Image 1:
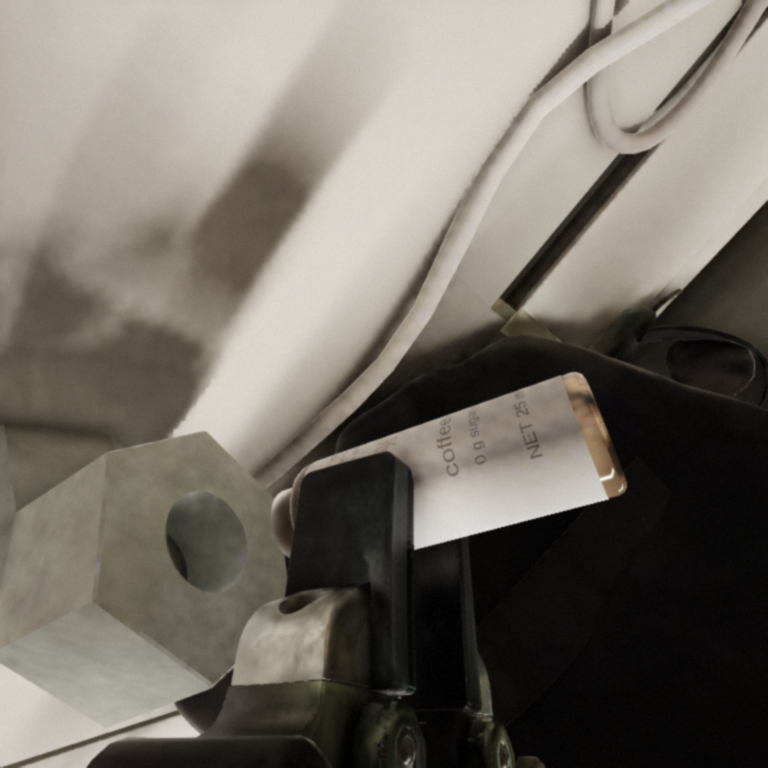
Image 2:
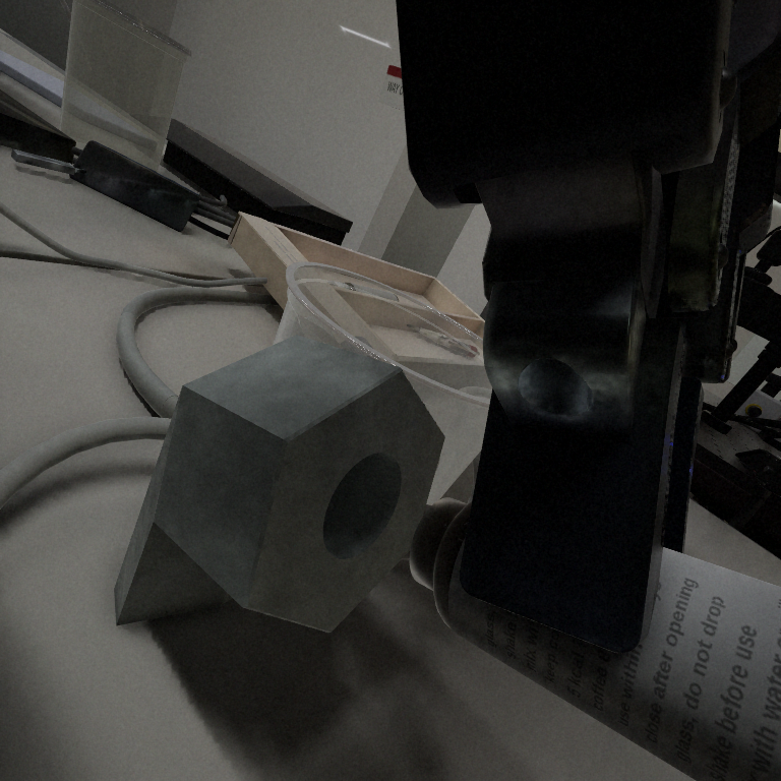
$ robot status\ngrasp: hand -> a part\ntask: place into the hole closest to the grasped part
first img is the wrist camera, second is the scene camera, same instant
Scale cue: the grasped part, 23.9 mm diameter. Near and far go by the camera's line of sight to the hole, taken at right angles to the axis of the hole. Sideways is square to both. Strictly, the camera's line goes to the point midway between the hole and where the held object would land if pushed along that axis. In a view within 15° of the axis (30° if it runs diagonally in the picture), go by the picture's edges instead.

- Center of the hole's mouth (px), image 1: (209, 539)
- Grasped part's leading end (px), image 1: (293, 524)
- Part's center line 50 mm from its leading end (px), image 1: (501, 461)
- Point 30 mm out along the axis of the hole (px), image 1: (305, 490)
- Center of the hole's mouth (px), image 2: (365, 505)
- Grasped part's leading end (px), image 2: (437, 540)
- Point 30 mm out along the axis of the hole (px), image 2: (486, 575)
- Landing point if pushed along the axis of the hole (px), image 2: (354, 493)
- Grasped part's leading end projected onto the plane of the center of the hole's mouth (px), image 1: (226, 557)
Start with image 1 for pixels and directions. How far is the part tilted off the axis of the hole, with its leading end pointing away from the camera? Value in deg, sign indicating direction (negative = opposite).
-1.1
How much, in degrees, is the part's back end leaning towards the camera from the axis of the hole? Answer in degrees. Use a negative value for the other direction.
-1.1
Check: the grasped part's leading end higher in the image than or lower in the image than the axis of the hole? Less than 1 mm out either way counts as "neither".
Lower
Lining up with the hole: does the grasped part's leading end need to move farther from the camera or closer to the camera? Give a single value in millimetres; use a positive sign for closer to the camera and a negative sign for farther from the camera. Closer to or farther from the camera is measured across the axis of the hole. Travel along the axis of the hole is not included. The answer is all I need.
+2.8
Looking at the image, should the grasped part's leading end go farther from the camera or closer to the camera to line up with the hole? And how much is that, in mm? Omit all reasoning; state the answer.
Closer, 2.8 mm
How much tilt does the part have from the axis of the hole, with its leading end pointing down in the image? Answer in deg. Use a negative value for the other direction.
-7.8
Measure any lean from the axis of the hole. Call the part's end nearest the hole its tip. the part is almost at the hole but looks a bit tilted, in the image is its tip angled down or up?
its tip is angled up.
